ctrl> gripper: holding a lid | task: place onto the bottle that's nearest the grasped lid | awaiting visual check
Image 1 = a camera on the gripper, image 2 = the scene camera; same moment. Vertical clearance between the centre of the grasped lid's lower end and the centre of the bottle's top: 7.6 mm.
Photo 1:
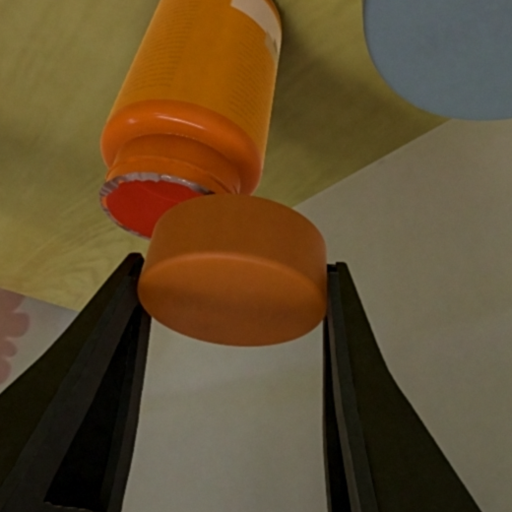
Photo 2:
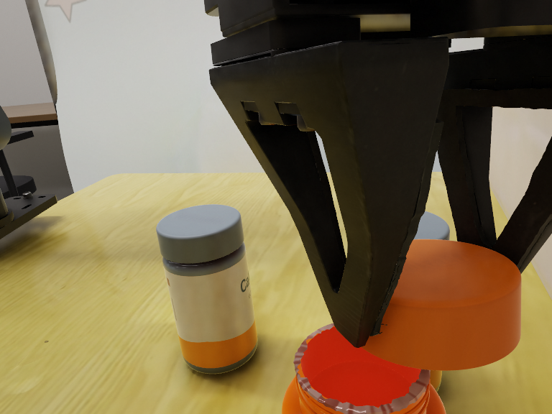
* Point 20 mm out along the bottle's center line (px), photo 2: (358, 303)
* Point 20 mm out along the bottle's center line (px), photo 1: (149, 278)
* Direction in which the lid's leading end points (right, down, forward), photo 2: [0.11, 0.97, 0.24]
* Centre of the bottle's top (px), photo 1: (167, 216)
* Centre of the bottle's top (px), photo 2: (359, 359)
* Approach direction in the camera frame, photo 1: [0.09, -0.81, 0.58]
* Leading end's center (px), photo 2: (427, 321)

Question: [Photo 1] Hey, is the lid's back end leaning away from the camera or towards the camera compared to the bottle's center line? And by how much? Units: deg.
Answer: 7 deg towards

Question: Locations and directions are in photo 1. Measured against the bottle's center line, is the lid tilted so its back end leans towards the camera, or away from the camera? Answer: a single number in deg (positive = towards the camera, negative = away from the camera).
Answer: 7
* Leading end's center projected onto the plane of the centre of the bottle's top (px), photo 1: (243, 228)

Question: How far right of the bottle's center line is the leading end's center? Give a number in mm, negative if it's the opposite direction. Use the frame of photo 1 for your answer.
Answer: 22.8

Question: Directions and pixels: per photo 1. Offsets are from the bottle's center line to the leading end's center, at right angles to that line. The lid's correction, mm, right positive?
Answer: -22.8 mm
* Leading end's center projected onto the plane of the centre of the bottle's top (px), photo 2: (426, 341)
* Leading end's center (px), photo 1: (240, 250)
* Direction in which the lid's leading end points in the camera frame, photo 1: [0.06, -0.73, 0.68]
